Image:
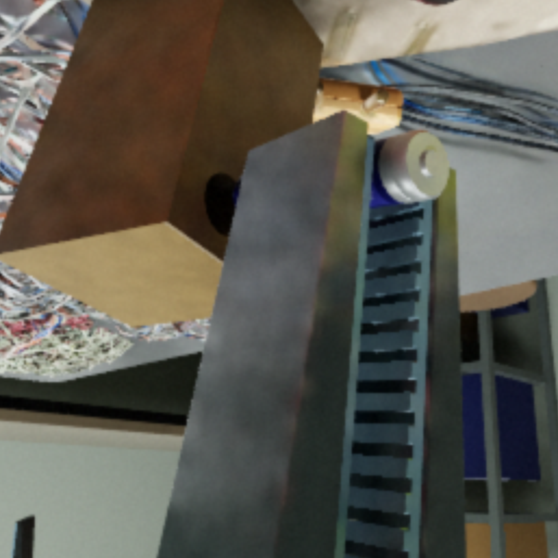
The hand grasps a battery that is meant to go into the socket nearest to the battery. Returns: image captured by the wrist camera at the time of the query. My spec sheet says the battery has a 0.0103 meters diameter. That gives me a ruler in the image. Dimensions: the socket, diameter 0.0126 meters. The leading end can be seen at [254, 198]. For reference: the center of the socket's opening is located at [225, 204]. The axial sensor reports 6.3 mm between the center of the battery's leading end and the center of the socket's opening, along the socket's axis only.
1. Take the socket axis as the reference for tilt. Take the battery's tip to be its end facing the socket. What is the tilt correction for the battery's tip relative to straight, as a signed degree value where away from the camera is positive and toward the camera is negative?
-22°

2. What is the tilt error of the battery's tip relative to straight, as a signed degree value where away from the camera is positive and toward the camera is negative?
+22°
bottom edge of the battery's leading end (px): [260, 225]
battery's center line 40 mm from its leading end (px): [410, 167]
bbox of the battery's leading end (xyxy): [231, 171, 276, 225]
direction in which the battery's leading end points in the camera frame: [-0.70, 0.12, 0.71]
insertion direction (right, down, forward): [-0.91, 0.16, 0.39]
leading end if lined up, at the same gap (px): [253, 199]
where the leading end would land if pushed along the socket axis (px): [227, 203]
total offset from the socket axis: 0.6 mm
